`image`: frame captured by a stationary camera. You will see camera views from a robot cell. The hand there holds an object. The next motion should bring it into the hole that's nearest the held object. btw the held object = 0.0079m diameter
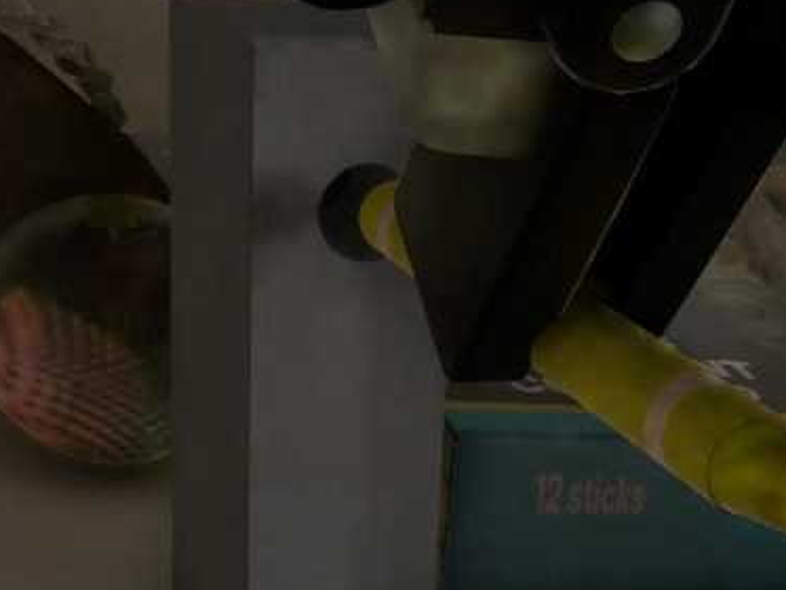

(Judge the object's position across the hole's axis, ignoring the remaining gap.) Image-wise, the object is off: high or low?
High
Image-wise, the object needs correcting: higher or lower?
Lower
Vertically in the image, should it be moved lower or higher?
Lower
